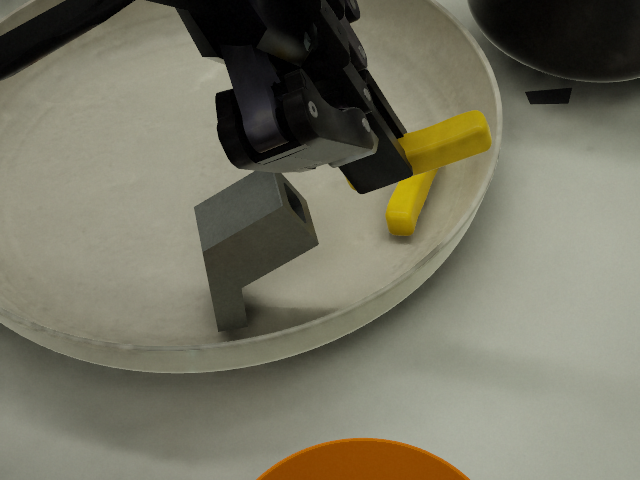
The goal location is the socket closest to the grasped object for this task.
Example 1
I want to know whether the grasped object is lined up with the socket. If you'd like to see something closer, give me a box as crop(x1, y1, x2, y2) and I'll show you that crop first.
crop(230, 0, 500, 270)
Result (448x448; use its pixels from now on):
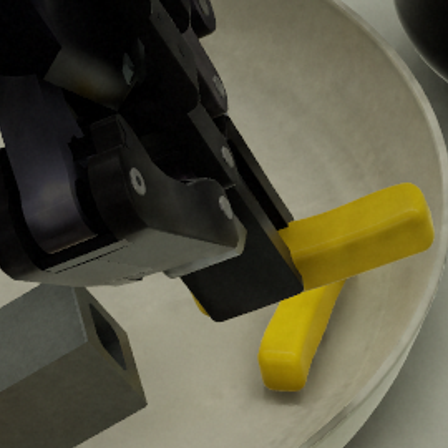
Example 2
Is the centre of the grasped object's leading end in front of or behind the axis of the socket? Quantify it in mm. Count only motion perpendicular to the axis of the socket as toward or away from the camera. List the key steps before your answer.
Leading end at (191, 288), socket at (107, 337)
Gap along the axis ≈ 21.9 mm
Pushed straight in, it lands at (107, 337)
Its miss has a component of 0.7 px toward the viewer
Scale that way ≈ 1.09 px/mm
Offset = 0.7 / 1.09 = 0.6 mm
Final answer: 0.6 mm in front
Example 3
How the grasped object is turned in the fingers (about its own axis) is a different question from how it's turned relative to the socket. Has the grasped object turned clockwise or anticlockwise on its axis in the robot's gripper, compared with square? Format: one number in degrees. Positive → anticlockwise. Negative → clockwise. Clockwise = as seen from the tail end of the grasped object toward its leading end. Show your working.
Across its leading end, its midline runs from (190, 269) to (193, 307)
Square in the fingers, that would run from (190, 268) to (193, 308)
So it's rolled about 1° clockwise
Final answer: -1
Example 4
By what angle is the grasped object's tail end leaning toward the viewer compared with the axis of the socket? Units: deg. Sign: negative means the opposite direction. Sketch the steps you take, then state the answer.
If it were straight, the grasped object would be seen about 79° from end-on
It's seen about 76° from end-on
Its tail end leans 79 - 76 = 3° toward the viewer, so its leading end points away from the viewer
Final answer: 3
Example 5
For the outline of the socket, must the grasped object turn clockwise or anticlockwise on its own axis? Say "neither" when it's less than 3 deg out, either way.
neither
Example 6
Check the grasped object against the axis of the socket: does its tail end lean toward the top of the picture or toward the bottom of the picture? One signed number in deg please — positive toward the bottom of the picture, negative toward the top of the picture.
12
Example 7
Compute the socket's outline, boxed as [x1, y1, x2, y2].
[89, 302, 126, 370]
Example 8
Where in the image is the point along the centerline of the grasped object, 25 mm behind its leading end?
(299, 253)
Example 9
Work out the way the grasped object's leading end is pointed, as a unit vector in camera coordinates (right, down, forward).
[-0.92, 0.28, 0.28]
